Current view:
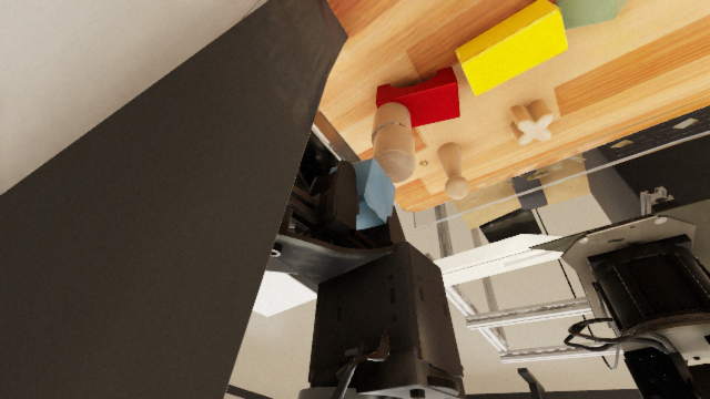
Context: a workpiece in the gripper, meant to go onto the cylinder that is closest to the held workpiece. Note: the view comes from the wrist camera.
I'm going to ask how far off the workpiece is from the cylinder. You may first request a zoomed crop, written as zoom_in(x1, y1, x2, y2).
zoom_in(300, 80, 480, 260)
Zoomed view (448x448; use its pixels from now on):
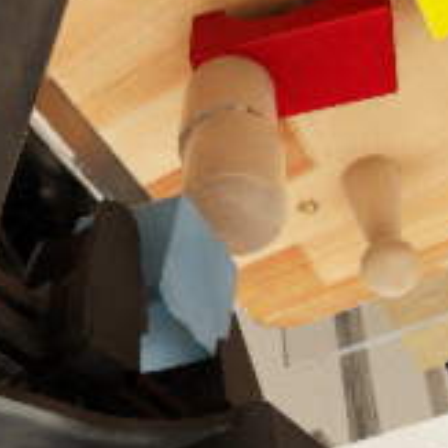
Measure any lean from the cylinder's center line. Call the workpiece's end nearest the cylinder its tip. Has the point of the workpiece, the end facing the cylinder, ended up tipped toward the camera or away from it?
Toward the camera
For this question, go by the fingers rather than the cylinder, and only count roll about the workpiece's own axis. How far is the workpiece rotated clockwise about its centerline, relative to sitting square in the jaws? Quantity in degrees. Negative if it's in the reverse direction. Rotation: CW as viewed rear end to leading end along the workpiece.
10
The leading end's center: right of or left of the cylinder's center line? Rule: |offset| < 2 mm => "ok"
Left
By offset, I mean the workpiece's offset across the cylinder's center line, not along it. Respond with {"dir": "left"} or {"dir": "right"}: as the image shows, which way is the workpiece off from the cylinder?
{"dir": "left"}
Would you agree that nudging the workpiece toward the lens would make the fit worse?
Yes
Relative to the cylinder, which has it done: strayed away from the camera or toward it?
toward
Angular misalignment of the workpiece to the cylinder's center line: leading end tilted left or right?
Right
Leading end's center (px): x=160, y=242
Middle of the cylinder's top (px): x=232, y=218
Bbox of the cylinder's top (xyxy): [178, 174, 286, 258]
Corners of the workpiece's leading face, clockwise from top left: x=79, y=215, x=182, y=188, x=239, y=267, x=142, y=285
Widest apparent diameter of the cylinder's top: 108 px
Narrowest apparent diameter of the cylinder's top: 84 px
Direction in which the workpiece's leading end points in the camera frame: [0.21, -0.81, 0.54]
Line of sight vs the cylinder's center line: 39°
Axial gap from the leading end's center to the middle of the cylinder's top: 15.6 mm
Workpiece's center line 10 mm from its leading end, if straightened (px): x=157, y=269
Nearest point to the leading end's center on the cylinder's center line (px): x=232, y=258
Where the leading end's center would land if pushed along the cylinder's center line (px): x=164, y=202
